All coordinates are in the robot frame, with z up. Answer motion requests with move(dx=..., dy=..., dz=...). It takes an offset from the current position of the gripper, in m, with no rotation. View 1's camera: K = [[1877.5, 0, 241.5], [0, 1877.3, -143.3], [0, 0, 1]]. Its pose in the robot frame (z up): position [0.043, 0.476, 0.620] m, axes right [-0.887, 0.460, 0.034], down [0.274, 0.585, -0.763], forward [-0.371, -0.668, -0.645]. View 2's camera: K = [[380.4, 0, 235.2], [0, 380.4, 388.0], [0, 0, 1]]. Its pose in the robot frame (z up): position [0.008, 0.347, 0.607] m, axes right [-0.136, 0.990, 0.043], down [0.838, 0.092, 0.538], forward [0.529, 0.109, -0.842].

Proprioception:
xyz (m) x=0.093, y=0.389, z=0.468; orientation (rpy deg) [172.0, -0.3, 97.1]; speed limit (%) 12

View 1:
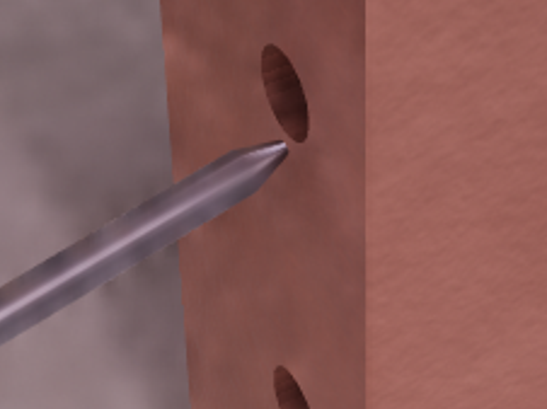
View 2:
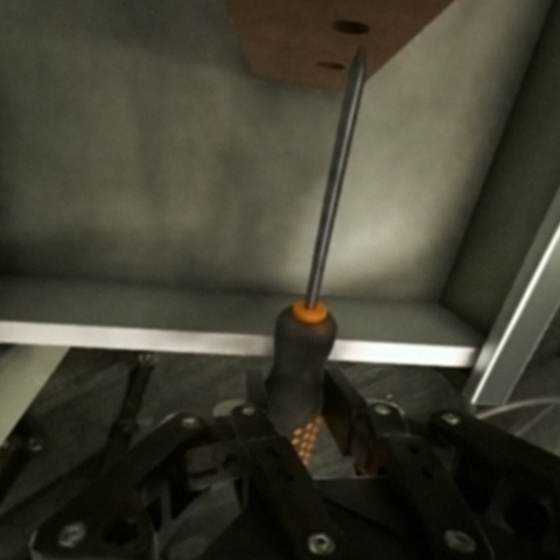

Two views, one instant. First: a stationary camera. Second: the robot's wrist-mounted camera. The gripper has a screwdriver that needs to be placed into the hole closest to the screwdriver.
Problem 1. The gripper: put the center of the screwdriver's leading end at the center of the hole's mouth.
move(dx=-0.002, dy=-0.004, dz=0.002)
